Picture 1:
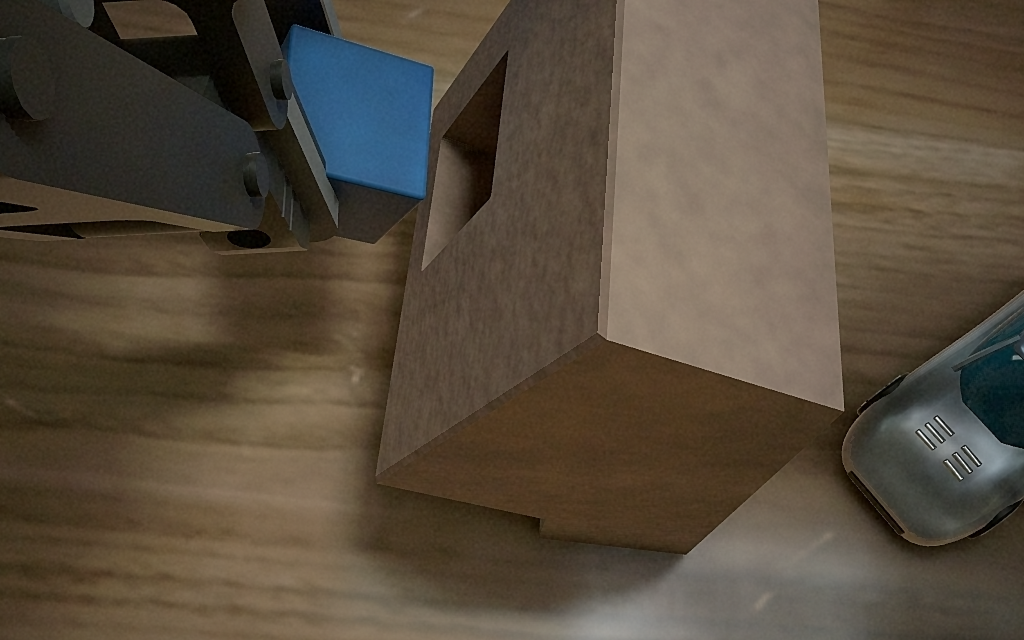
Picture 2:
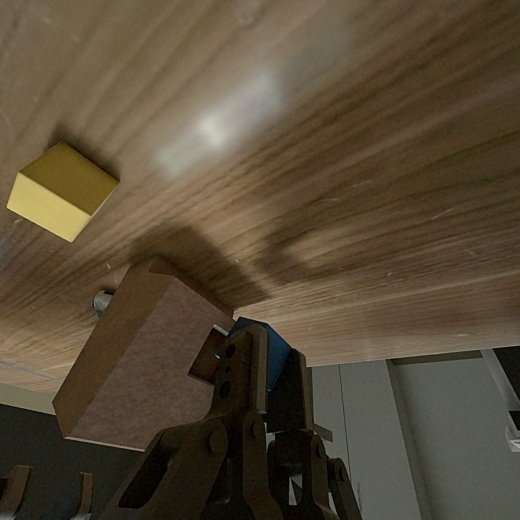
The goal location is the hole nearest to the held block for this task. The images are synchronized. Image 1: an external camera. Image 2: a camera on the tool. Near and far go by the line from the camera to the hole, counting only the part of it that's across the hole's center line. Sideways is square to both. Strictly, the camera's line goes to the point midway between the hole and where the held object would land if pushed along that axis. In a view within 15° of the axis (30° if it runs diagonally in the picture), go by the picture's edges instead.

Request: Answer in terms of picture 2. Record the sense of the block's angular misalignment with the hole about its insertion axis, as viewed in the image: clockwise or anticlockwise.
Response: clockwise
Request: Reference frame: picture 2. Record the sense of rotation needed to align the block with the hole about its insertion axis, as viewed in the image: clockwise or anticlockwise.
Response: anticlockwise
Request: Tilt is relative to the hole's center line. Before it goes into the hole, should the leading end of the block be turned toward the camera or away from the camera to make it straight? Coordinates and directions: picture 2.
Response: toward
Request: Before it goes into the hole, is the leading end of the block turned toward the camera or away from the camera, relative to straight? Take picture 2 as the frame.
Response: away
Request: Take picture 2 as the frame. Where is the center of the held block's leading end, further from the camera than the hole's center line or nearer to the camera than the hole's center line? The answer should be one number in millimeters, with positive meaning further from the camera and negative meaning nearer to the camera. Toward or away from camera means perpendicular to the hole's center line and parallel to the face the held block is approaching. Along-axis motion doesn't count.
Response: +5.8
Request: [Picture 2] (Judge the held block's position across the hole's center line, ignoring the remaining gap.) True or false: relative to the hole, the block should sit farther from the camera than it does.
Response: False
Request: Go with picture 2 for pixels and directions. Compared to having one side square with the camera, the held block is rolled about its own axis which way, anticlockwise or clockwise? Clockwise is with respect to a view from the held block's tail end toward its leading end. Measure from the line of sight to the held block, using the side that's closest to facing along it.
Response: Clockwise
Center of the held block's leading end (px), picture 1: (404, 159)
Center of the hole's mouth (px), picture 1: (463, 164)
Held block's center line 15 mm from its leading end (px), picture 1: (323, 139)
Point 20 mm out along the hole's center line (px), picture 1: (352, 124)
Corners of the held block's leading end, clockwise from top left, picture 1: (435, 65), (426, 199), (375, 245), (385, 125)
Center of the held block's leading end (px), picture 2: (240, 345)
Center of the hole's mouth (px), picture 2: (218, 358)
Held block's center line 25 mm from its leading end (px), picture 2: (269, 357)
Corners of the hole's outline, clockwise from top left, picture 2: (214, 323), (244, 344), (222, 391), (186, 375)
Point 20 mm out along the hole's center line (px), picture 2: (241, 369)
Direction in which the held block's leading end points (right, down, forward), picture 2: [-0.64, 0.03, 0.77]
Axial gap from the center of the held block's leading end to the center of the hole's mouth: 7.4 mm
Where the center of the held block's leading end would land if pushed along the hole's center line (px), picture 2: (232, 342)
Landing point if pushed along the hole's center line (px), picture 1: (441, 172)
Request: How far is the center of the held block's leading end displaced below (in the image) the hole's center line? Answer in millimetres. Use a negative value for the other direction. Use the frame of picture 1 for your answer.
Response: +2.7
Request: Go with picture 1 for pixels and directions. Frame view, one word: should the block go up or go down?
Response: up
